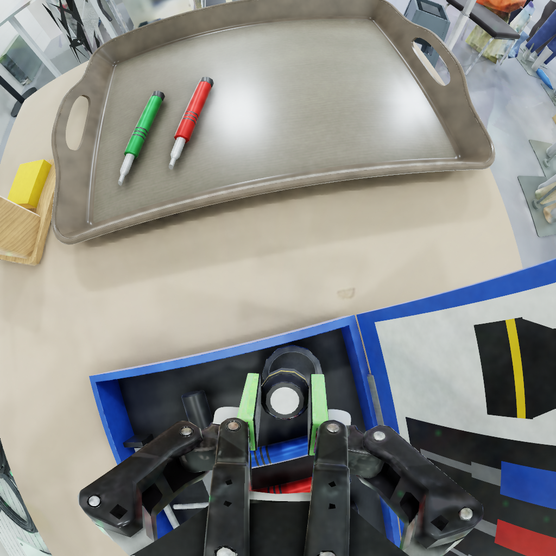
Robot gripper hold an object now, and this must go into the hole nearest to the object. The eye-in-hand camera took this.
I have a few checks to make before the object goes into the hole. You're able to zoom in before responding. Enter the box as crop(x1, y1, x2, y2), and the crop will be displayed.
crop(210, 330, 340, 460)
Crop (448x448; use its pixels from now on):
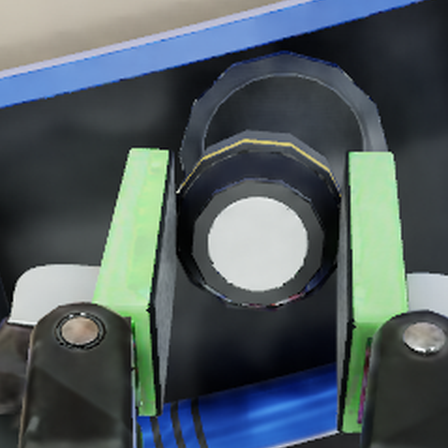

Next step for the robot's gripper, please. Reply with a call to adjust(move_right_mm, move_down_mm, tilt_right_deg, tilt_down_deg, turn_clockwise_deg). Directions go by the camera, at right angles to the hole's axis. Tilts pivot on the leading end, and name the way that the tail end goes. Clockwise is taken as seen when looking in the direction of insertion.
adjust(4.2, -7.1, 1, 1, 0)

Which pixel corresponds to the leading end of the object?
[261, 208]

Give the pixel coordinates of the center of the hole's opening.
[284, 156]

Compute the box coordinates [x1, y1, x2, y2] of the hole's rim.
[200, 73, 367, 235]

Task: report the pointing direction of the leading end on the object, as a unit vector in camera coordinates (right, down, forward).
[0.05, 0.17, 0.98]

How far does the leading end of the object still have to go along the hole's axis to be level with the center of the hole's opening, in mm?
Unclear when looking along the axis: roughly 7 to 26 mm. A look from the side would help.

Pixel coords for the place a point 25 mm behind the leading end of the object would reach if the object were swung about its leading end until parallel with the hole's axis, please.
[259, 247]

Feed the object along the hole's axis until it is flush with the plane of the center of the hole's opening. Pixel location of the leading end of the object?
[261, 192]
